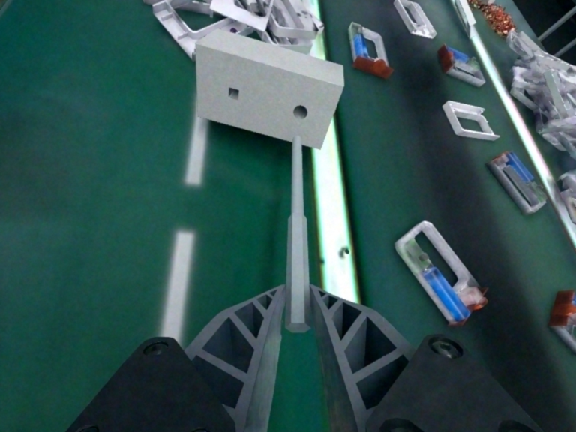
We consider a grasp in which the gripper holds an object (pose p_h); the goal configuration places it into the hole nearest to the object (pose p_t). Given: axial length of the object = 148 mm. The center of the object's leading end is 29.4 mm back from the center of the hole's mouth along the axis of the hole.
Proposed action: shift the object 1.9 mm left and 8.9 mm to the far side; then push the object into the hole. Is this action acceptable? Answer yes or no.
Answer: No. That move goes the wrong way. Tilt the object's tail end 6 deg left and 2 deg to the far side, pivoting on its leading end. Move the object 1.9 mm left and 8.9 mm to the near side. Then guide it straight in.
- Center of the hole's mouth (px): (300, 112)
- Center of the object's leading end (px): (296, 139)
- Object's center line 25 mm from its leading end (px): (297, 156)
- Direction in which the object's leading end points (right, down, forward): [0.02, -0.70, 0.72]
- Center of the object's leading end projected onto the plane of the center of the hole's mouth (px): (300, 122)
